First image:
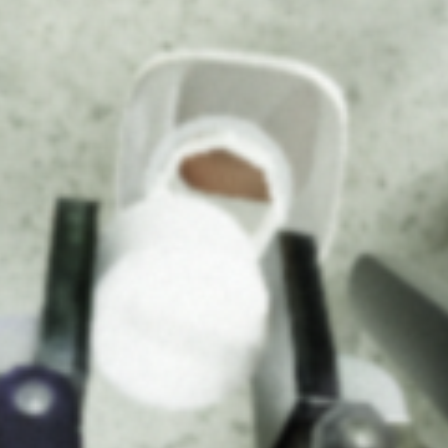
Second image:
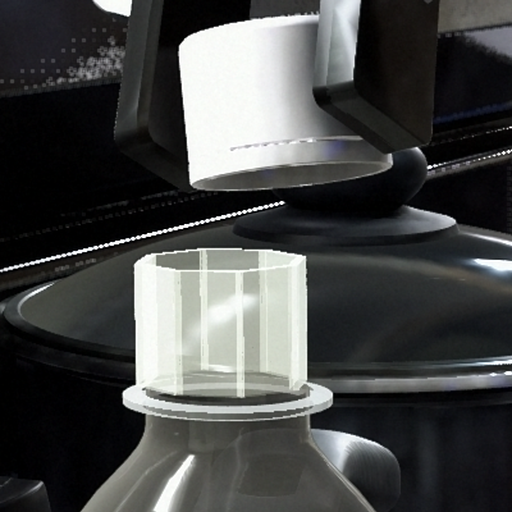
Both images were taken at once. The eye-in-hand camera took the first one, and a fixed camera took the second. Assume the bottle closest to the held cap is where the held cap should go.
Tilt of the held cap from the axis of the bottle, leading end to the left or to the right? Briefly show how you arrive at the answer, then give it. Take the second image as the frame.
Leading end at (292, 178)
20 mm back along its center line: (277, 48)
If it were straight, that would be at (290, 46)
The difference has a component of 12.6 px to the left
At about 6.59 px/mm, that's 12.6 / 6.59 = 1.9 mm
Its back end leans asin(1.9 / 20) = 5° that way, so its leading end points to the right
Final answer: right

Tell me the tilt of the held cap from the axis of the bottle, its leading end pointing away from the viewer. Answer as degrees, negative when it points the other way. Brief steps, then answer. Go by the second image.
If it were straight, the held cap would be seen about 84° from end-on
It's seen about 95° from end-on
Its back end leans 95 - 84 = 11° away from the viewer, so its leading end points toward the viewer
Final answer: -11

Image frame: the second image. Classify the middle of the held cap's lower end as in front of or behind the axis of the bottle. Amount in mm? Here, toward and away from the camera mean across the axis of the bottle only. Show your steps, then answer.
Leading end at (292, 178), bottle at (220, 259)
Gap along the axis ≈ 11.2 mm
Pushed straight on, it lands at (293, 251)
Its miss has a component of 6.0 px away from the viewer
Scale that way ≈ 0.85 px/mm
Offset = 6.0 / 0.85 = 7.1 mm
Final answer: behind, 7.1 mm

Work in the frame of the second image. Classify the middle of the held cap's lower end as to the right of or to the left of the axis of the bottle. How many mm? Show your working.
Leading end at (292, 178), bottle at (220, 259)
Gap along the axis ≈ 11.2 mm
Pushed straight on, it lands at (293, 251)
Its miss has a component of 73.2 px to the right
Scale that way ≈ 6.6 px/mm
Offset = 73.2 / 6.6 = 11.1 mm
Final answer: right, 11.1 mm

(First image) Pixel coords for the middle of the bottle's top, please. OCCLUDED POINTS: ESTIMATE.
(216, 206)

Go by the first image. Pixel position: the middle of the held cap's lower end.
(172, 275)

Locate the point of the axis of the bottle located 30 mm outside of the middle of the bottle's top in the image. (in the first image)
(205, 241)

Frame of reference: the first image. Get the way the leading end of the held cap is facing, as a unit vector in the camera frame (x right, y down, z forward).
[-0.03, -0.42, 0.91]

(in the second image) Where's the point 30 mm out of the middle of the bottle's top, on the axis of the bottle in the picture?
(216, 58)

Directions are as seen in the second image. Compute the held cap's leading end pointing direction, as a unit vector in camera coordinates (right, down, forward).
[0.11, 0.99, -0.03]

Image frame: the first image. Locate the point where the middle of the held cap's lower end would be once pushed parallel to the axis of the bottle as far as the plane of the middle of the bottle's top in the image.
(179, 260)

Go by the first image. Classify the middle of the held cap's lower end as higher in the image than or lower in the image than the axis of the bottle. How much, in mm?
lower, 11.0 mm

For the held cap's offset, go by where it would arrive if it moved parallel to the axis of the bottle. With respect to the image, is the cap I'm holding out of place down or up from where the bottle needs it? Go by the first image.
down
